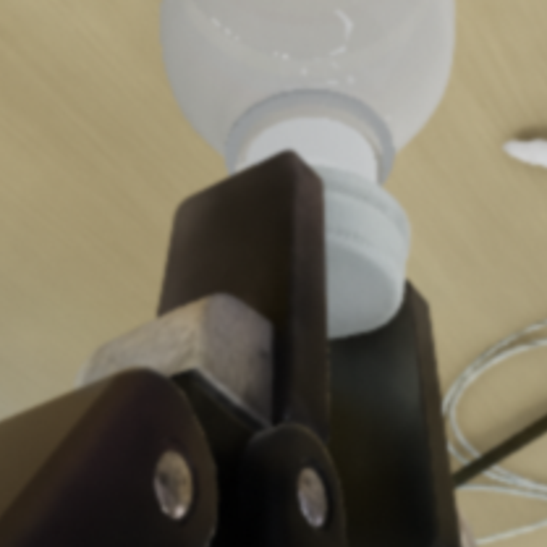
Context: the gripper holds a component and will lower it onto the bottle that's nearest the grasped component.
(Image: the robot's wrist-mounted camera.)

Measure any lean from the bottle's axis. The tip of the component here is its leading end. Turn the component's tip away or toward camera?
away
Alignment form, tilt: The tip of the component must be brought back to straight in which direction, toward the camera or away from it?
The tip must be brought back 4° away from the camera.
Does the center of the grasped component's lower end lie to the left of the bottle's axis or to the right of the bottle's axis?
right
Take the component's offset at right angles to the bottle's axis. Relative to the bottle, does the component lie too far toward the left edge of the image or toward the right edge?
It lies too far toward the right edge.
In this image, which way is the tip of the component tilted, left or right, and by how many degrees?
Right, 9 degrees
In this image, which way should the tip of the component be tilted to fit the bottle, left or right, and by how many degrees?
Left, 9 degrees
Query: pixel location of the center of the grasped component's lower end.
[320, 223]
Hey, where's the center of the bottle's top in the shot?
[310, 208]
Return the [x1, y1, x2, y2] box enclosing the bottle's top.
[240, 158, 379, 254]
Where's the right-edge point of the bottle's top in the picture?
[380, 206]
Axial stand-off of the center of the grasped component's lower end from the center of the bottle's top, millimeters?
3 mm
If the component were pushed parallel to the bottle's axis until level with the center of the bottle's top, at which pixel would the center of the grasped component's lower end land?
[319, 207]
